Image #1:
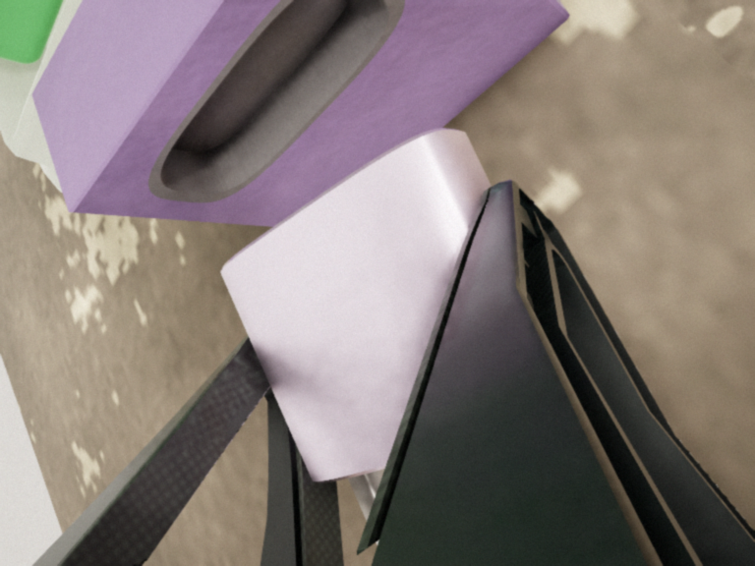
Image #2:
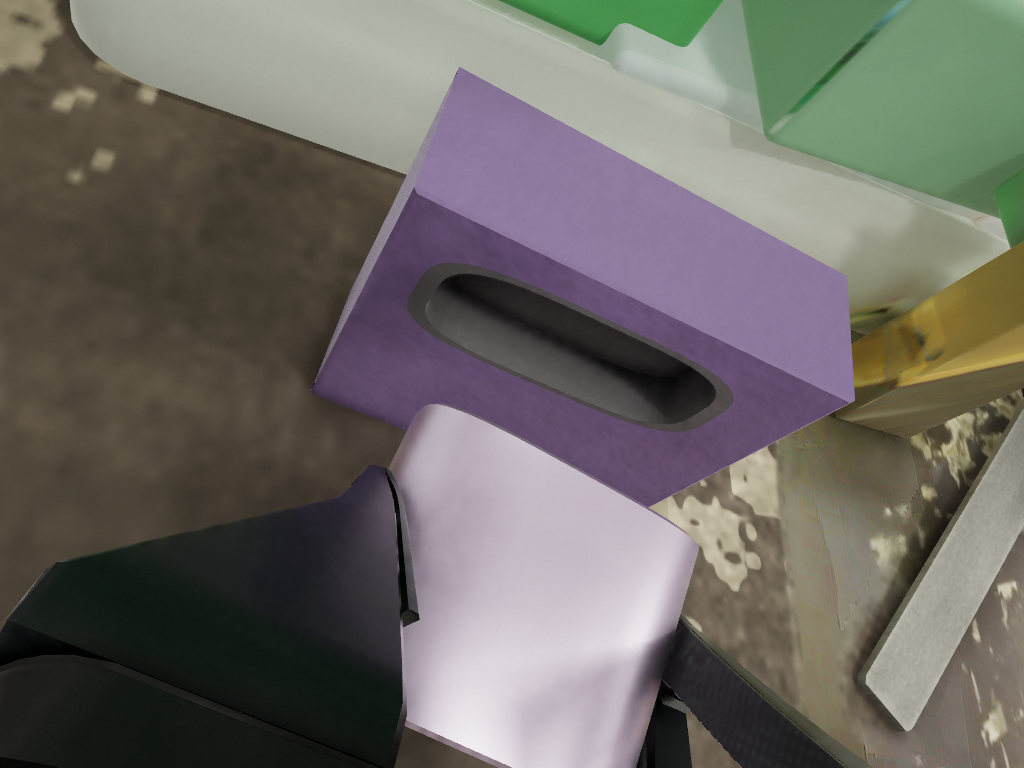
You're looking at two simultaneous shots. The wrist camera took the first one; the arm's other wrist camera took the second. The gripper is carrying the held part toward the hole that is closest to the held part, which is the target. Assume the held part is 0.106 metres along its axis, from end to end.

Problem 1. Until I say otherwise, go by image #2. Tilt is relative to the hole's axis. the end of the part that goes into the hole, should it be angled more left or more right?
left
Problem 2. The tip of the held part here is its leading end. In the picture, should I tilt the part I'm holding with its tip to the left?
Yes
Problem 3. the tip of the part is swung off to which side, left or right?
right
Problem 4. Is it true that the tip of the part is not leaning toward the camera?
No
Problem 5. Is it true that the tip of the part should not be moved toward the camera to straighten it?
Yes
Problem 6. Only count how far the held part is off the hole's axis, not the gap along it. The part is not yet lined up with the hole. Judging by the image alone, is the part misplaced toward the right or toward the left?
Toward the right
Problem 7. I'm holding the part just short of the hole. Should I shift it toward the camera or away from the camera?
I should shift it toward the camera.
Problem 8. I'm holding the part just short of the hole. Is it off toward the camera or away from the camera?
It's off away from the camera.
